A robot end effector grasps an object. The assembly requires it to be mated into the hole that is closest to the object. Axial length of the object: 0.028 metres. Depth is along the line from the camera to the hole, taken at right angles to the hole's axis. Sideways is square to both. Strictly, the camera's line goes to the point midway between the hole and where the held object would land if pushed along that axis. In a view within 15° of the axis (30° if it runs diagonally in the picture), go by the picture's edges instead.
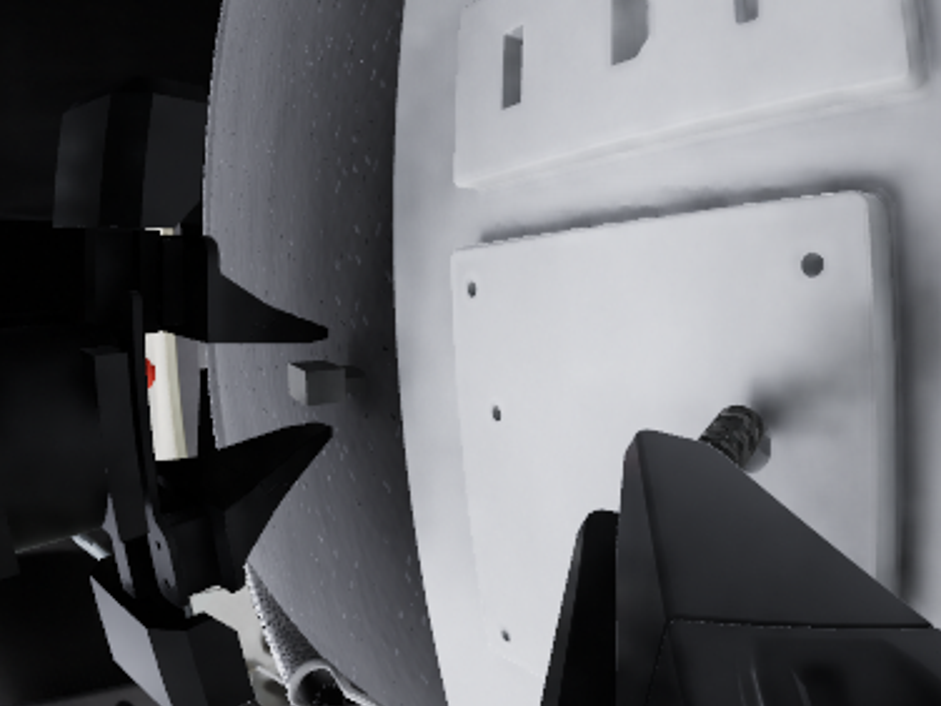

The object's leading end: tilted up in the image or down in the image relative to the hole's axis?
up
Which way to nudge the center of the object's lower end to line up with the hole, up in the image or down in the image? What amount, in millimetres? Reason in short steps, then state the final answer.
Leading end at (740, 427), hole at (747, 445)
Gap along the axis ≈ 3.2 mm
Pushed straight in, it lands at (751, 423)
Its miss has a component of 19.9 px up in the image
Scale that way ≈ 6.04 px/mm
Offset = 19.9 / 6.04 = 3.3 mm
So: down, 3.3 mm
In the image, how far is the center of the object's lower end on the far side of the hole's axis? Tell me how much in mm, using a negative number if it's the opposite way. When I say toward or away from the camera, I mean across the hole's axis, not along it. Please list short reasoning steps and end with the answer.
Leading end at (740, 427), hole at (747, 445)
Gap along the axis ≈ 3.2 mm
Pushed straight in, it lands at (751, 423)
Its miss has a component of 11.1 px toward the camera
Scale that way ≈ 4.98 px/mm
Offset = 11.1 / 4.98 = 2.2 mm
So: -2.2
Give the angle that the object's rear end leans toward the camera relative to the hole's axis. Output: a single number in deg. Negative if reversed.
9
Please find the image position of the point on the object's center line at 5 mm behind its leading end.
(730, 441)
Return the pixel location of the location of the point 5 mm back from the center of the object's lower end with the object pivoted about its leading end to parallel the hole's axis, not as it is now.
(722, 433)
